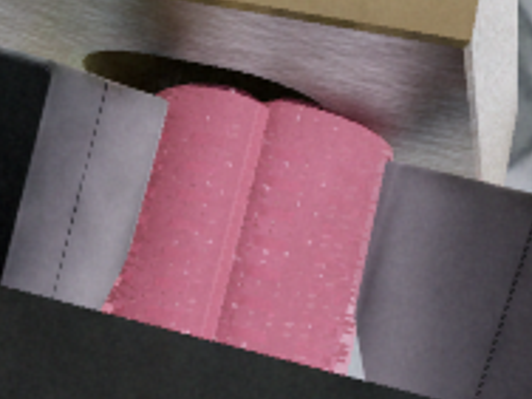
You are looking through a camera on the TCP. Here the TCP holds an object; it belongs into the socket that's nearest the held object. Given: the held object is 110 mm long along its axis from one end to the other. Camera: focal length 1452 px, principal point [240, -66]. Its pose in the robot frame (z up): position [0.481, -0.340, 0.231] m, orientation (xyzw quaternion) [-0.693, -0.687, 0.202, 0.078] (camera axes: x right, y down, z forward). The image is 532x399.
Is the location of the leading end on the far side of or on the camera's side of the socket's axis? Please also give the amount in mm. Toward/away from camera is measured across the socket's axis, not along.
Far side, 1.7 mm
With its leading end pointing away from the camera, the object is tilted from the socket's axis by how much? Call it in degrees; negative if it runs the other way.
+1
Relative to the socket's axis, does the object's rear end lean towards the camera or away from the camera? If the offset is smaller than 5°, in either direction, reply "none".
none
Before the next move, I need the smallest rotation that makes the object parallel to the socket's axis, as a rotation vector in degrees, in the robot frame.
[0, 1, 0]
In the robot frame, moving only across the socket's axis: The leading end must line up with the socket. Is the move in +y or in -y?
-y
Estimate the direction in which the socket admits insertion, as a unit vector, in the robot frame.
[-0.98, 0.21, 0.00]
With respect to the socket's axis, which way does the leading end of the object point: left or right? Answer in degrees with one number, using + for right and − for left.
+1
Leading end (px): [275, 120]
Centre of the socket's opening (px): [208, 95]
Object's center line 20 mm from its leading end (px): [233, 295]
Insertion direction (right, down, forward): [0.23, -0.91, 0.34]
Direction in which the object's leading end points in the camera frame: [0.24, -0.90, 0.36]
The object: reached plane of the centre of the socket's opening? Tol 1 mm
Yes
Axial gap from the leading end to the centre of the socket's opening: 0.5 mm
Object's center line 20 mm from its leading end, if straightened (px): [234, 296]
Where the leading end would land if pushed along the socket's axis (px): [276, 116]
